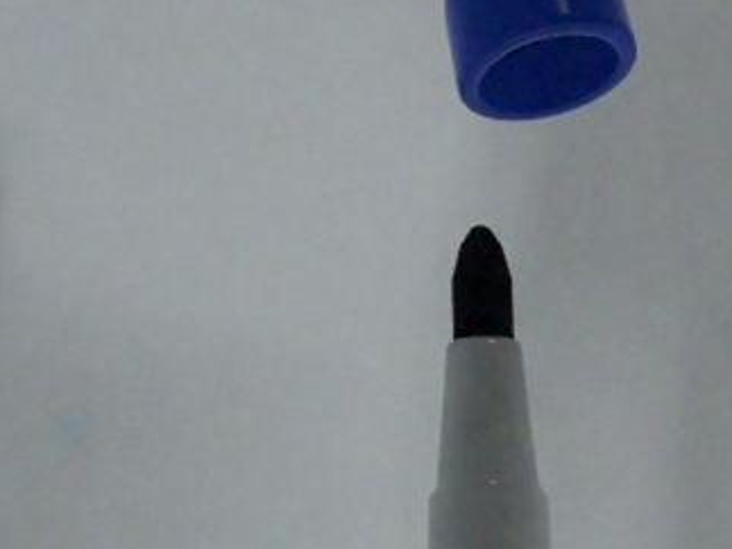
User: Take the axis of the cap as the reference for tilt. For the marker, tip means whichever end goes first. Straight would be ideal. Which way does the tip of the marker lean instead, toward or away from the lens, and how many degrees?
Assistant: Toward the lens, 6°
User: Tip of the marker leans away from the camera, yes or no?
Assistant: No
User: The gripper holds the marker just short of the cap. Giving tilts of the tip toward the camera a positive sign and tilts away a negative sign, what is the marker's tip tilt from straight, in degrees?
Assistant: +6°
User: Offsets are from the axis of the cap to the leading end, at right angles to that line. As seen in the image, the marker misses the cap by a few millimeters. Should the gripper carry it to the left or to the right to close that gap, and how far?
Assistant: To the right, 7.4 mm
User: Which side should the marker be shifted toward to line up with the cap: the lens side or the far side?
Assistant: the far side
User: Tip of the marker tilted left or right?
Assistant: Right
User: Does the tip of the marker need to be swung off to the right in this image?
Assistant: No.
